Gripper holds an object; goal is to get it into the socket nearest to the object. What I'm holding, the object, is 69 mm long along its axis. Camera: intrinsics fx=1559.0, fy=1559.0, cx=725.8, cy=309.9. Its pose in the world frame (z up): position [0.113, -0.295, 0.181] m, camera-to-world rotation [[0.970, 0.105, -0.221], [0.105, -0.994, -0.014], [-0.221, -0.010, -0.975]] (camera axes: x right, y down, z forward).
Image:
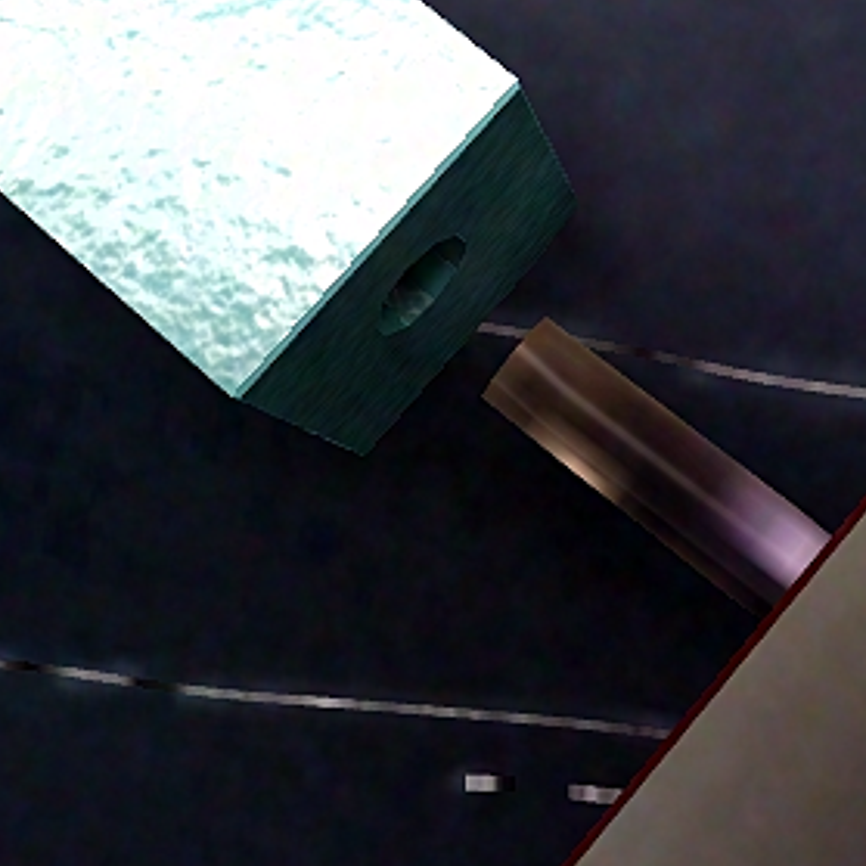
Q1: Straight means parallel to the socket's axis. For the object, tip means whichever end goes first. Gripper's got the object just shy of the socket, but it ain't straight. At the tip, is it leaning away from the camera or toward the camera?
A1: Toward
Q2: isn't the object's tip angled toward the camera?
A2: yes
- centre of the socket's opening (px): x=422, y=285
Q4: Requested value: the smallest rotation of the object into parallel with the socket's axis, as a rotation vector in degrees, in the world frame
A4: [-5, -8, 0]
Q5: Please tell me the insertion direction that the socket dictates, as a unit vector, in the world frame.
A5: [-0.85, 0.53, 0.00]
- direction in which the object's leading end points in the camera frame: [-0.79, -0.62, 0.01]
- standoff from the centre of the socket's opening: 13.9 mm
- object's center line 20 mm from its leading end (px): x=672, y=481
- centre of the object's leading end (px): x=514, y=358
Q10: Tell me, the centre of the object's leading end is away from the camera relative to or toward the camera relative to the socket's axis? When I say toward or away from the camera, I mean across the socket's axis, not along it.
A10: toward
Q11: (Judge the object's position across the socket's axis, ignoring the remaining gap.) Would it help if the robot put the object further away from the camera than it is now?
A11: Yes
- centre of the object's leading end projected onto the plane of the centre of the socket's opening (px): x=413, y=272
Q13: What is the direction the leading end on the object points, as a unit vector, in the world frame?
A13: [-0.83, 0.53, 0.17]
